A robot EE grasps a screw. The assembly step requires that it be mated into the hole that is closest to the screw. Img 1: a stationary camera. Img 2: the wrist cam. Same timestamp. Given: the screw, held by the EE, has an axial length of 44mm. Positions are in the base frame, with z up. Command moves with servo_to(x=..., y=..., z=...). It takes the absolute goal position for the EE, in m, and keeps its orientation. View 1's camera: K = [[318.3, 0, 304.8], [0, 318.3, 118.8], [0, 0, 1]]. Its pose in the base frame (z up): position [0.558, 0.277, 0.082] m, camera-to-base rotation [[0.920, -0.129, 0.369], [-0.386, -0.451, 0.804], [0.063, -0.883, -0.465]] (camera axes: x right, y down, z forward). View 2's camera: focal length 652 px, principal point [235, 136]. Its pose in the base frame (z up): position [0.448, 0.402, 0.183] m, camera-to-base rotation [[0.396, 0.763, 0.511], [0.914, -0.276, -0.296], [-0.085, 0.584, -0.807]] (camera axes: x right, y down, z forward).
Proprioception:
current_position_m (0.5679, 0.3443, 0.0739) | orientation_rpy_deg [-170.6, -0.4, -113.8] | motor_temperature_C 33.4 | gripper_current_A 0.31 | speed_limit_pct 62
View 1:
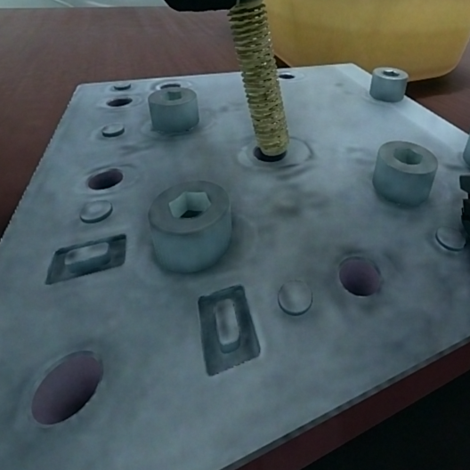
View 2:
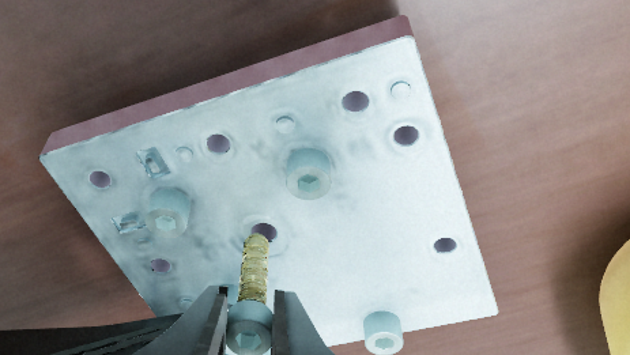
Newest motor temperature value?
33.4 C
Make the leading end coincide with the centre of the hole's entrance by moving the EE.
servo_to(x=0.5674, y=0.3469, z=0.0715)
